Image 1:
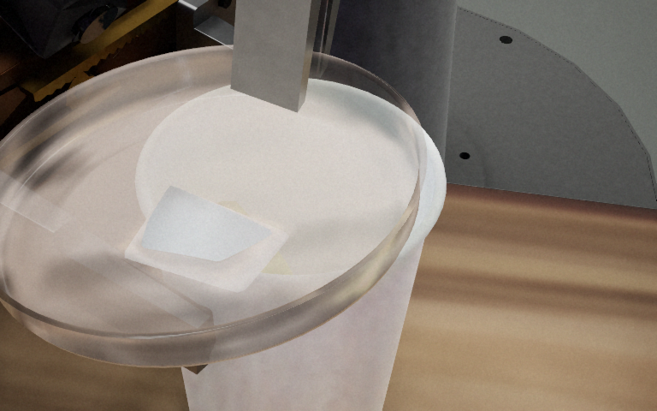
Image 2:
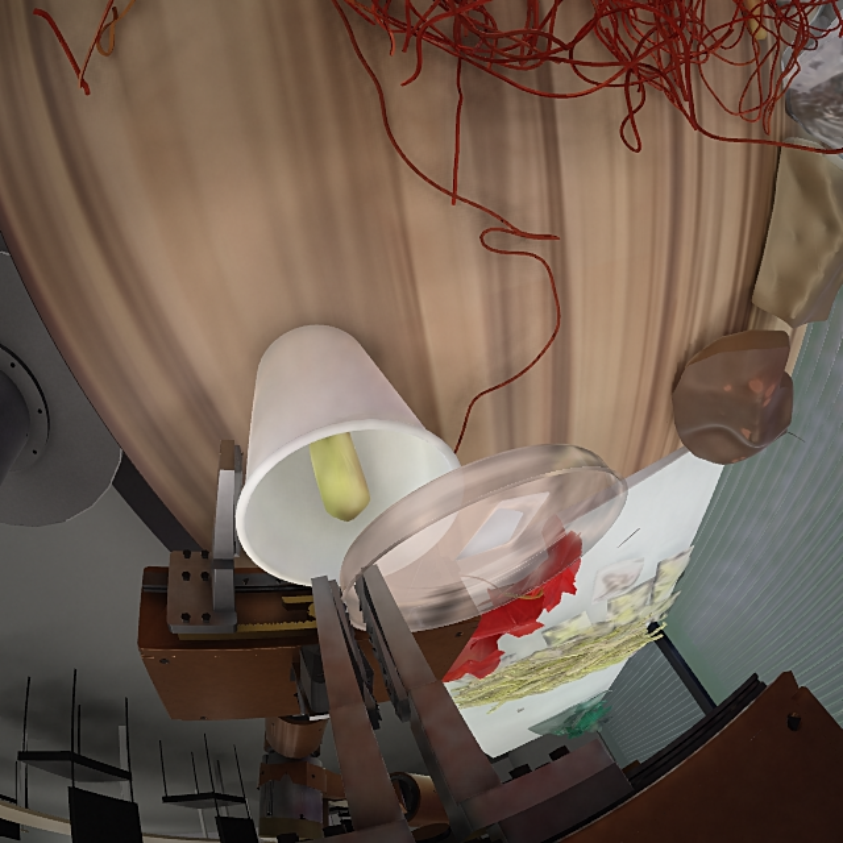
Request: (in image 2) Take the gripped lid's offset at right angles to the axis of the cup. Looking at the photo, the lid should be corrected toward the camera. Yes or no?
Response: Yes
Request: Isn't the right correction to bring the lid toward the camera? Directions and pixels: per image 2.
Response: Yes
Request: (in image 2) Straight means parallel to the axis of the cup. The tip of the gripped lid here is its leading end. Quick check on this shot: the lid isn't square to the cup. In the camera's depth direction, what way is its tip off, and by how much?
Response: Toward the camera, 9.3°
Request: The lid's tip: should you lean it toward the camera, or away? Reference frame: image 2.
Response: away
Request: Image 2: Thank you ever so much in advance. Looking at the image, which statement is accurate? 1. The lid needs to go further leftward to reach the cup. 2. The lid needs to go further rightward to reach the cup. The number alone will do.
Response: 1
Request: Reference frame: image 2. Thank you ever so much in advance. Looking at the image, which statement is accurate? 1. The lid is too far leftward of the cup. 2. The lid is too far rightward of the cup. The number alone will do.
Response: 2
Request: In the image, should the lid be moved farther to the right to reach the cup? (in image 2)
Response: No
